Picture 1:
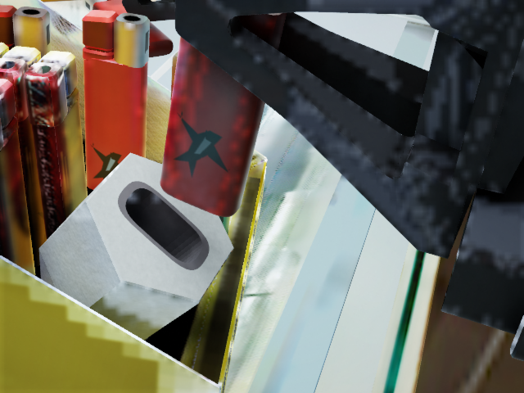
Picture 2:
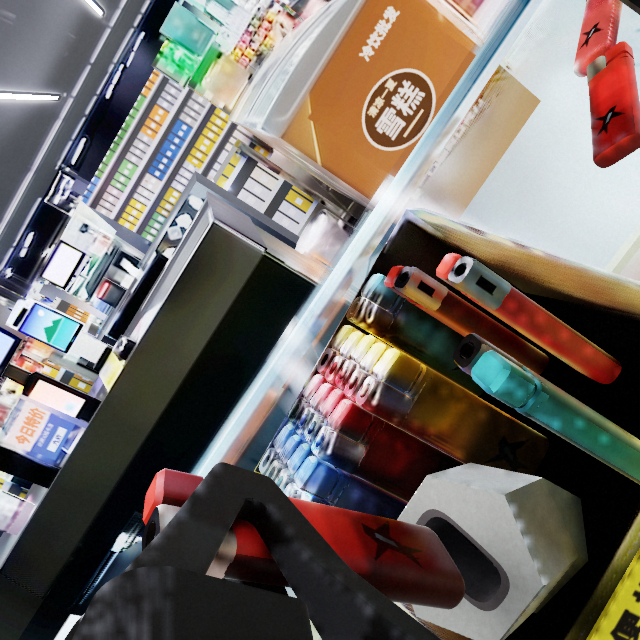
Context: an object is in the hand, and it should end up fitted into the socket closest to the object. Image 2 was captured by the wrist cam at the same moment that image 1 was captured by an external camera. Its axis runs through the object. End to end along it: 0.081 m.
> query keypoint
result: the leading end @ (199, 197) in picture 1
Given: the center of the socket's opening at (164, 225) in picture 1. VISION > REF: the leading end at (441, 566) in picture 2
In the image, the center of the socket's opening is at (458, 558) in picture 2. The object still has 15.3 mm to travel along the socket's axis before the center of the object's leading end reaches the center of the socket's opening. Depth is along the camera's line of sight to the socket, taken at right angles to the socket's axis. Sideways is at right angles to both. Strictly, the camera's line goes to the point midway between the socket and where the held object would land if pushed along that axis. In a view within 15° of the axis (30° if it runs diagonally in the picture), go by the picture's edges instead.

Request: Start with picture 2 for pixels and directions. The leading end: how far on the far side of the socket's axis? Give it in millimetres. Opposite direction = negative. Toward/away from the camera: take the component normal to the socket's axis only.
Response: -3.0
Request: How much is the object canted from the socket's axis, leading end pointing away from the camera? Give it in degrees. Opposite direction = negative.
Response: -10
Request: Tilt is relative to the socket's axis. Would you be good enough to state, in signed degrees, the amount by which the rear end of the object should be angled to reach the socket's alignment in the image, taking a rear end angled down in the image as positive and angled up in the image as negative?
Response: +26°
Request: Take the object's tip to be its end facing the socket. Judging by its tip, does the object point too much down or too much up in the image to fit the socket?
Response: down
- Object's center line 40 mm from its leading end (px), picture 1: (221, 80)
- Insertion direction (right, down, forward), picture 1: [-0.59, 0.45, 0.67]
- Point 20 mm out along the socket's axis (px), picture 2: (425, 577)
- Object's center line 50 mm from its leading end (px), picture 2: (278, 537)
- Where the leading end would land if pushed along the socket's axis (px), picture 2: (466, 553)
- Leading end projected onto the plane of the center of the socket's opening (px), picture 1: (171, 221)
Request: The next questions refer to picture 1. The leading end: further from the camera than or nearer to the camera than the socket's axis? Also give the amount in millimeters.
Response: Further, 3.0 mm
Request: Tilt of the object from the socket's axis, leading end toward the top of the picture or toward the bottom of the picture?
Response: Down
